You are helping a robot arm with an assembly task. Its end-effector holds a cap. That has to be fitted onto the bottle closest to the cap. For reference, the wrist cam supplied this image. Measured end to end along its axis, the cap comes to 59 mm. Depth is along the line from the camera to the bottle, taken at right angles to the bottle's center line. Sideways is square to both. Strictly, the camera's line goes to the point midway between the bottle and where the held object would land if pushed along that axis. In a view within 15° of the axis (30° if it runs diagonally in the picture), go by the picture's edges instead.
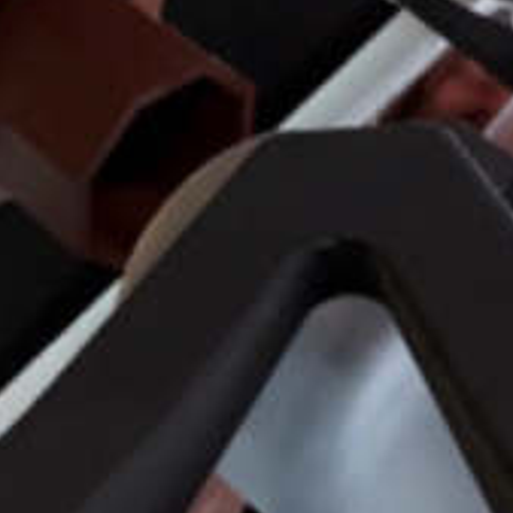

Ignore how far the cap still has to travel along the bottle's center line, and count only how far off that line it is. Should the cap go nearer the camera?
Yes
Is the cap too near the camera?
No
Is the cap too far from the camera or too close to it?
Too far from the camera, by 2.2 mm.
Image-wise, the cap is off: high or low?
Low
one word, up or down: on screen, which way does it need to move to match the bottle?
up
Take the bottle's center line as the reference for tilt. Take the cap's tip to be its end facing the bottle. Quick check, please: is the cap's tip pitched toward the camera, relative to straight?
No
